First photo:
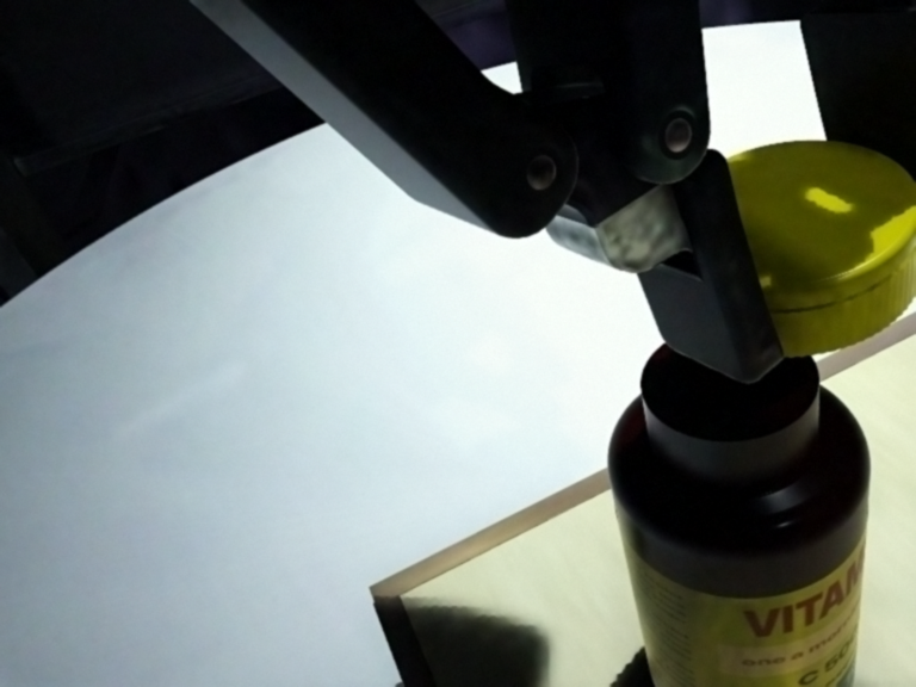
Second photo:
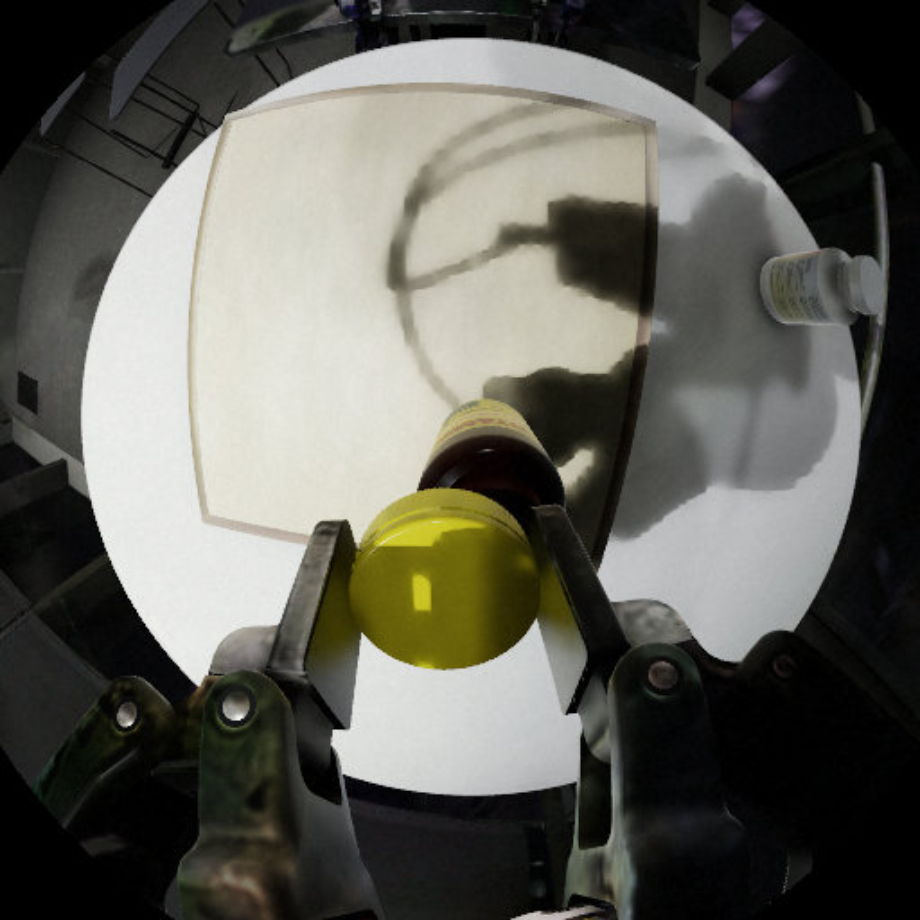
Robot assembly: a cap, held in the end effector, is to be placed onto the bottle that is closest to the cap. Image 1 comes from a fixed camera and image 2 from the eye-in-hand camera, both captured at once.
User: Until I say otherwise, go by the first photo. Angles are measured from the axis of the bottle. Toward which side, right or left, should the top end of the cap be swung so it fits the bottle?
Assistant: right
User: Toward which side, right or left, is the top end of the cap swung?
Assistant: left
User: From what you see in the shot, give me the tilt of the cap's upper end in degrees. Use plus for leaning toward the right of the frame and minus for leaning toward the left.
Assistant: -3°
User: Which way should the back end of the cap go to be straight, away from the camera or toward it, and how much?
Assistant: Away from the camera, 4 degrees.
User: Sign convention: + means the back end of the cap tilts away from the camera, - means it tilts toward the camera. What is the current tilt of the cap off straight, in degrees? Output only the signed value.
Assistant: -4
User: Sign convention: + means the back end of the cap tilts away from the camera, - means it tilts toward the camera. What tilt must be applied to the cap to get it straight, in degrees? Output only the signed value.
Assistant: +4
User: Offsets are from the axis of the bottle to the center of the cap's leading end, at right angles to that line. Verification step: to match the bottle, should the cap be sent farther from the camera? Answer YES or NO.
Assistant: NO
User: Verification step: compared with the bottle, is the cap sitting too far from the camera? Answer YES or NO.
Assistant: YES
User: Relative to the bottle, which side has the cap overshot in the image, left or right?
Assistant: Right
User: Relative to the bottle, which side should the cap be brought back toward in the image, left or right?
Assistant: Left
